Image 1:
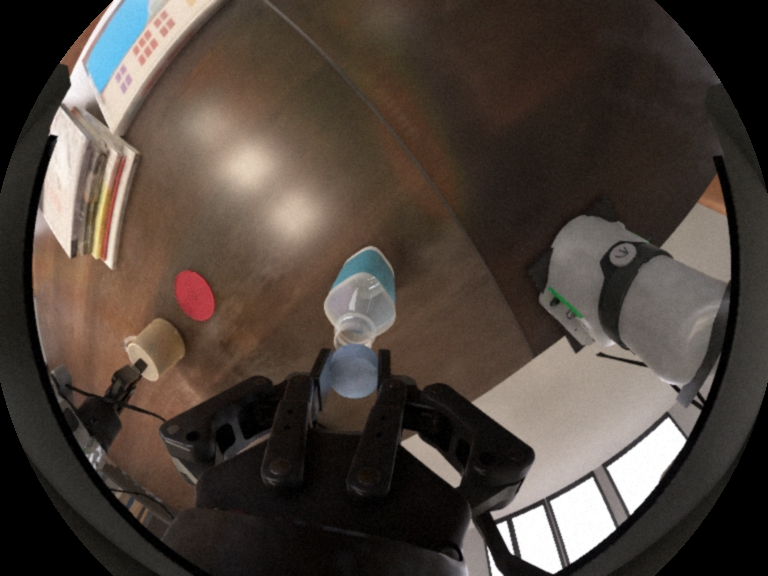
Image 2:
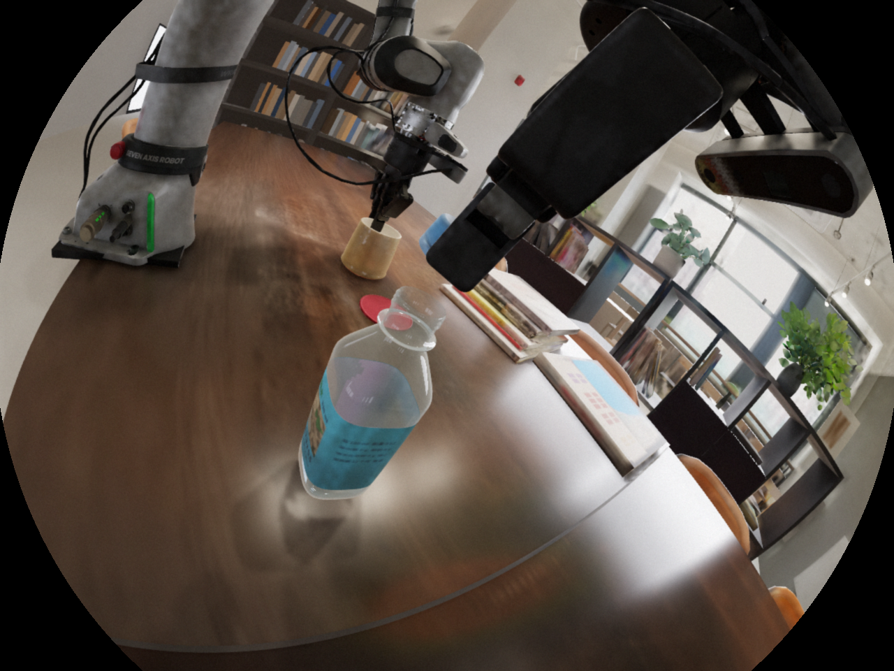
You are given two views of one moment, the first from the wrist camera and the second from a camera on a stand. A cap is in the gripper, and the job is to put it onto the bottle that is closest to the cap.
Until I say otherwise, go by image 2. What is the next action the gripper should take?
Tilt the cap's tail end 12 degrees to the left and 3 degrees further from the camera, pivoting on its leading end. Move the cap 4.8 mm further from the camera. Then slide it straight on.
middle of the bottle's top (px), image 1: (352, 344)
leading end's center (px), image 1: (355, 365)
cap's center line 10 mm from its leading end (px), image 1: (354, 373)
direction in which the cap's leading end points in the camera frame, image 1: [-0.02, -0.19, 0.98]
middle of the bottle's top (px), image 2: (422, 302)
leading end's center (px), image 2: (446, 262)
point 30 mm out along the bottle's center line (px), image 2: (453, 248)
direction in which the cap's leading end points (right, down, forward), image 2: [-0.65, 0.62, 0.44]
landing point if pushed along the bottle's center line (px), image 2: (420, 306)
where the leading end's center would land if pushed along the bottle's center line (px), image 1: (359, 344)
